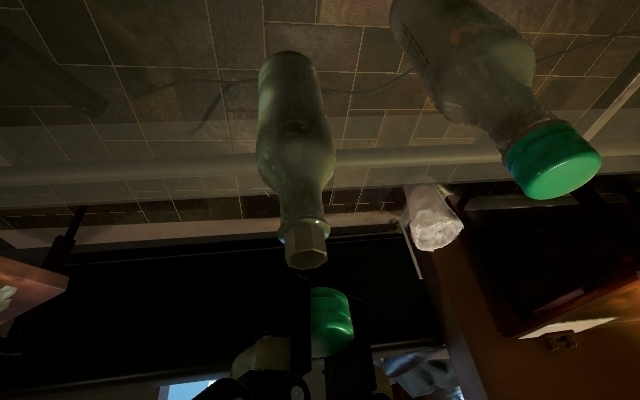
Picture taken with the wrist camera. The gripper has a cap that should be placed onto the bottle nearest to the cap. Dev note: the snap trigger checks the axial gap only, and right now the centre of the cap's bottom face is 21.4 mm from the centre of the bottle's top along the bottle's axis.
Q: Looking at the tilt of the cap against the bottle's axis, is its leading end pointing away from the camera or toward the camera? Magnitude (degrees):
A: away, 14°
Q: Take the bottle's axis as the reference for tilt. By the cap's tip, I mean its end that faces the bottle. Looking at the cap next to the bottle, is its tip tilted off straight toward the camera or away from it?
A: Its tip is tilted off away from the camera.
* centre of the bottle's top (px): (307, 259)
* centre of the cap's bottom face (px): (318, 305)
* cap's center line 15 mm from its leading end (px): (321, 338)
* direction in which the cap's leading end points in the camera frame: [-0.10, -0.61, 0.79]
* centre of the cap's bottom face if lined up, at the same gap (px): (311, 304)
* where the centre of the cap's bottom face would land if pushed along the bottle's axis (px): (312, 260)
